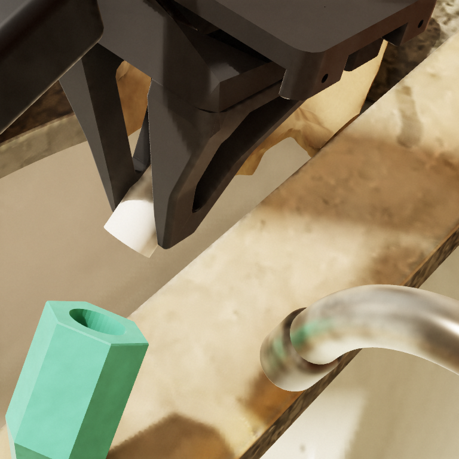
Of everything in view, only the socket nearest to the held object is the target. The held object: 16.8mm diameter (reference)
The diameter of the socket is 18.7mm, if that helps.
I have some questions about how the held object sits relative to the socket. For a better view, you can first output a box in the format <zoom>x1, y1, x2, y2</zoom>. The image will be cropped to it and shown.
<zoom>0, 160, 250, 410</zoom>
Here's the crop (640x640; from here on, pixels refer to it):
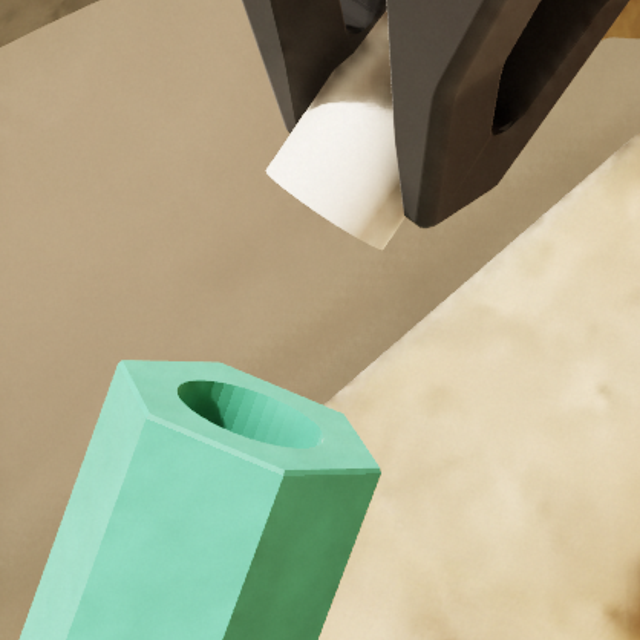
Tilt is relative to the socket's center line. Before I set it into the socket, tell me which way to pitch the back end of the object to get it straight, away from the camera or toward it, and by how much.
Toward the camera by 7.7°
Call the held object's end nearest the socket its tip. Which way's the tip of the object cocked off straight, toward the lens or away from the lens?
Toward
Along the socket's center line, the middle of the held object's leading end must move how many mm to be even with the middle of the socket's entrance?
27.0 mm
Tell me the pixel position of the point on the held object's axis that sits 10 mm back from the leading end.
[371, 140]
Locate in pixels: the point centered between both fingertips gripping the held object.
[390, 161]
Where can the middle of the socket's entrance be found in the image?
[250, 413]
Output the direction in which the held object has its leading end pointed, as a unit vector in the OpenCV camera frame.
[-0.56, 0.83, 0.03]
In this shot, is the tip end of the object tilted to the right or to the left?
It's tilted to the left.
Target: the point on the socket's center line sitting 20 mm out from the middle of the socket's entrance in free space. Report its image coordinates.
[306, 263]
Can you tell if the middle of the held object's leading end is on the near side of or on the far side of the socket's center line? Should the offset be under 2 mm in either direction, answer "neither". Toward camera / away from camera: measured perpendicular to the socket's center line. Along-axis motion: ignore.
neither
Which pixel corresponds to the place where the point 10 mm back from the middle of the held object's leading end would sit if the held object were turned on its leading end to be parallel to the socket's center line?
[353, 132]
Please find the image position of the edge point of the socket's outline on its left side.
[177, 387]
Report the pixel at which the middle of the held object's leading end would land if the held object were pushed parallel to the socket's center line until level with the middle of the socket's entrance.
[249, 413]
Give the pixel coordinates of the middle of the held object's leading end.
[324, 209]
